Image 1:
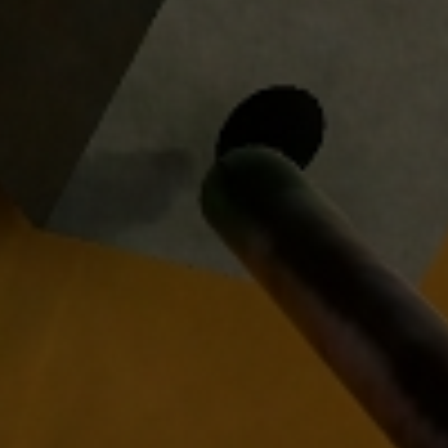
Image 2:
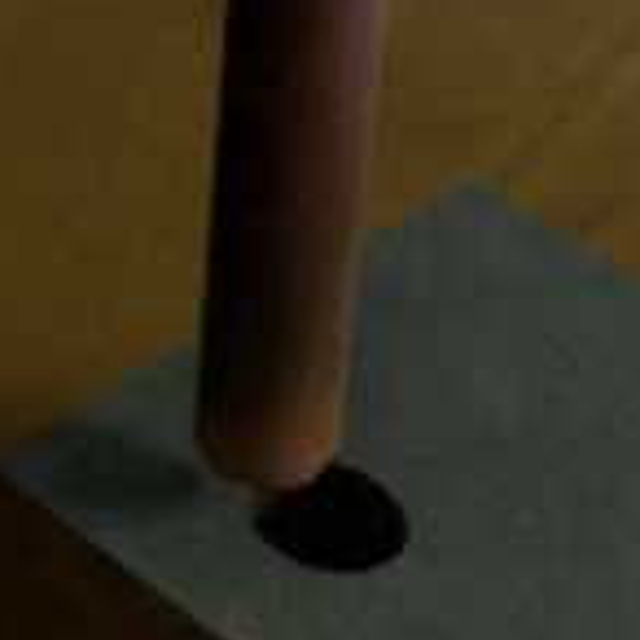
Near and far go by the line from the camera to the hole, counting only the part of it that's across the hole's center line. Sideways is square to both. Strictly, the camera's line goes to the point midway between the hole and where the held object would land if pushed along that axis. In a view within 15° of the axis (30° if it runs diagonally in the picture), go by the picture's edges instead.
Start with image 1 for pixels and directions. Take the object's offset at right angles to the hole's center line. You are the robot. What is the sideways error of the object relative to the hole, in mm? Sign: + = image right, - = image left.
-4.6 mm

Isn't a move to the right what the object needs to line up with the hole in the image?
Yes

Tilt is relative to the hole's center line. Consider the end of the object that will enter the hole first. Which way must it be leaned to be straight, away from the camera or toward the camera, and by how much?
Toward the camera, 14°
